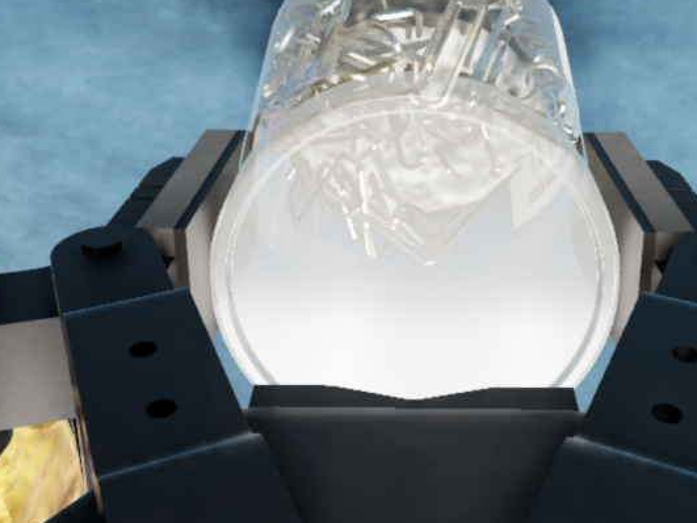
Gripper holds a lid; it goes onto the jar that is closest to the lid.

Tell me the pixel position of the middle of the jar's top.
[413, 185]
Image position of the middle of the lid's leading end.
[414, 256]
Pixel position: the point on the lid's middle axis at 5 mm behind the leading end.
[414, 273]
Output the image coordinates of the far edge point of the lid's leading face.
[411, 419]
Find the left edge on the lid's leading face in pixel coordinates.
[221, 252]
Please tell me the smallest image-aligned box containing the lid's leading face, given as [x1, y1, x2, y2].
[221, 72, 608, 418]
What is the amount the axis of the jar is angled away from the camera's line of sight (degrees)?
42 degrees
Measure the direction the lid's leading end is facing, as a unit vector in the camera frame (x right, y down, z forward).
[0.02, -0.31, 0.95]
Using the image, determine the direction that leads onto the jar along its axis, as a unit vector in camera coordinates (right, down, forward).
[0.02, -0.58, 0.81]
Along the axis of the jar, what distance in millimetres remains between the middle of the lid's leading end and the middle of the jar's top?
12.0 mm
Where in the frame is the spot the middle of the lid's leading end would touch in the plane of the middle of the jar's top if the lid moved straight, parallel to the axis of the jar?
[415, 200]
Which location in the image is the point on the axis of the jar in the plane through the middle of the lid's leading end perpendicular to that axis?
[412, 241]
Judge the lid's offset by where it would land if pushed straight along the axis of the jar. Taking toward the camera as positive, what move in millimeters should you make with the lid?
3.1 mm
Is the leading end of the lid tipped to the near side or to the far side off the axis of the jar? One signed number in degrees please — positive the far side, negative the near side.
18
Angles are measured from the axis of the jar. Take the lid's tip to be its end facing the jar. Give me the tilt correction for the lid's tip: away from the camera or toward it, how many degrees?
Toward the camera, 18°
